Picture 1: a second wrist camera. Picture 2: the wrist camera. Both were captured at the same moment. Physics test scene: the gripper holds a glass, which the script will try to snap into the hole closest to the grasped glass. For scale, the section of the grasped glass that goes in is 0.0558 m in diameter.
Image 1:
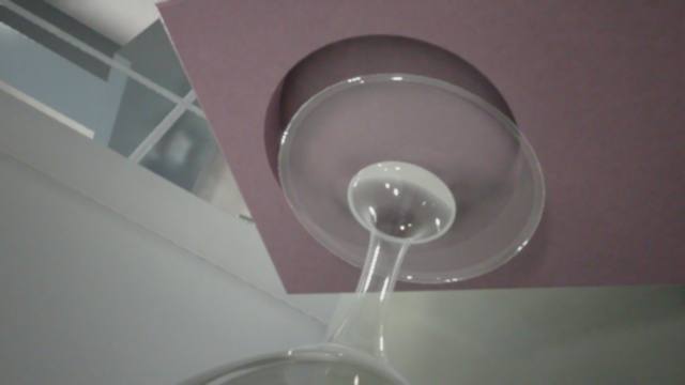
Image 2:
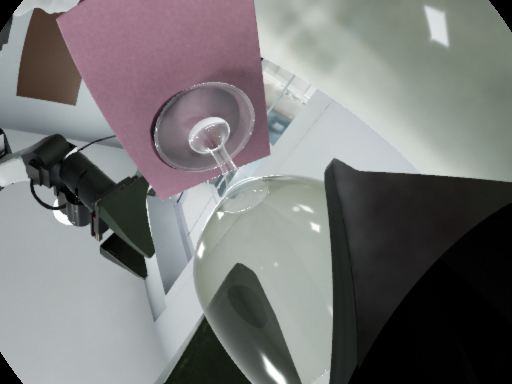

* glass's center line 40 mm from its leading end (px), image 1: (359, 345)
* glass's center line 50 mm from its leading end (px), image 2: (247, 200)
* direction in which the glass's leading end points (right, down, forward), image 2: [-0.46, -0.72, 0.52]
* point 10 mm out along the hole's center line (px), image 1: (378, 184)
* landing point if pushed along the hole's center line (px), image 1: (409, 169)
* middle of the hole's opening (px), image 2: (199, 133)
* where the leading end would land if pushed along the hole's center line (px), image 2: (203, 124)
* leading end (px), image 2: (206, 130)

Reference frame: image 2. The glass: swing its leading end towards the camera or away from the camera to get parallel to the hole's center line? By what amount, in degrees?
away, 3 deg

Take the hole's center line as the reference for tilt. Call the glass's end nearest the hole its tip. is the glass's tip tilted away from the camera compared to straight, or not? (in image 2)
no
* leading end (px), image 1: (405, 188)
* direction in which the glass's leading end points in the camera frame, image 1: [0.27, -0.64, 0.72]
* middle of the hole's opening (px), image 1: (386, 158)
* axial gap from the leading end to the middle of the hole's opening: 7.0 mm

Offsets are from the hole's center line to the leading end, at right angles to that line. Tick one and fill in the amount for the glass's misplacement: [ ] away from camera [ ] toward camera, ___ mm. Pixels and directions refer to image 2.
Toward camera, 4.2 mm

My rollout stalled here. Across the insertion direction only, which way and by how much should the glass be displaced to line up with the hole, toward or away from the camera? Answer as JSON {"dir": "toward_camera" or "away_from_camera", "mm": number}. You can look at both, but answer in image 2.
{"dir": "away_from_camera", "mm": 4.2}

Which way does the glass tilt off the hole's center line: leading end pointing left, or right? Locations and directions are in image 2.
left

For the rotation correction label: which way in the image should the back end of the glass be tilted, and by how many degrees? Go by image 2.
Left, 3°

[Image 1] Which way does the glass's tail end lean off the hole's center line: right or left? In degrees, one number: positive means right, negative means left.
-1
